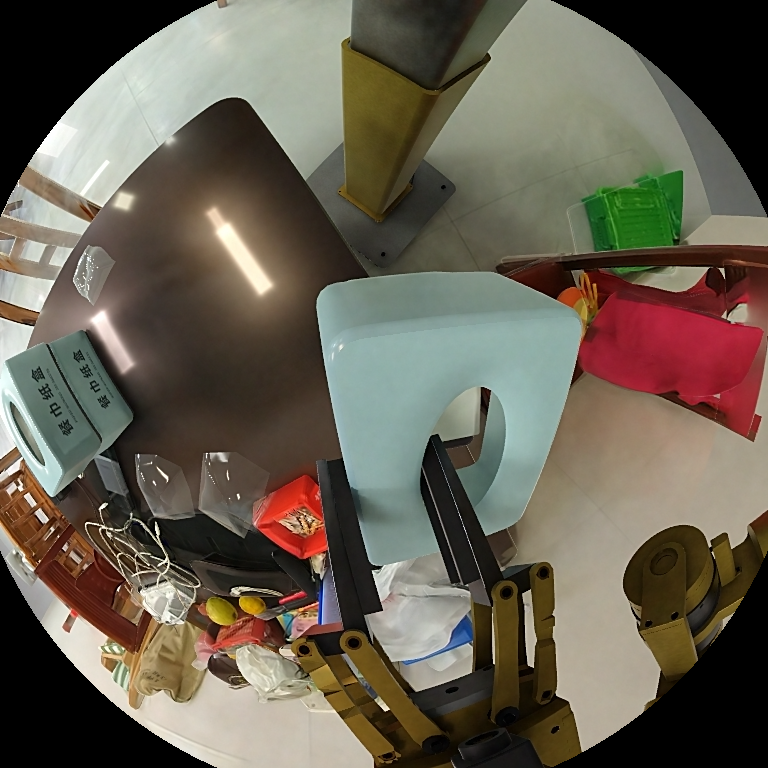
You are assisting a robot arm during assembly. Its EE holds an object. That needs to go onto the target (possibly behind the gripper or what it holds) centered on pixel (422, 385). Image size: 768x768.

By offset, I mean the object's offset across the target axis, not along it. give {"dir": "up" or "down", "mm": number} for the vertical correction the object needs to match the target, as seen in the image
{"dir": "up", "mm": 2.9}
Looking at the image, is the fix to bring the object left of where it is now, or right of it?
The fix is to bring it right.
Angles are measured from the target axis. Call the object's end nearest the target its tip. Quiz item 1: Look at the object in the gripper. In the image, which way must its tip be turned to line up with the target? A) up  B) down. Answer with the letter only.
B
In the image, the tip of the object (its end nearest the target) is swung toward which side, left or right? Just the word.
left
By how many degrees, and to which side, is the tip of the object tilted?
6° to the left
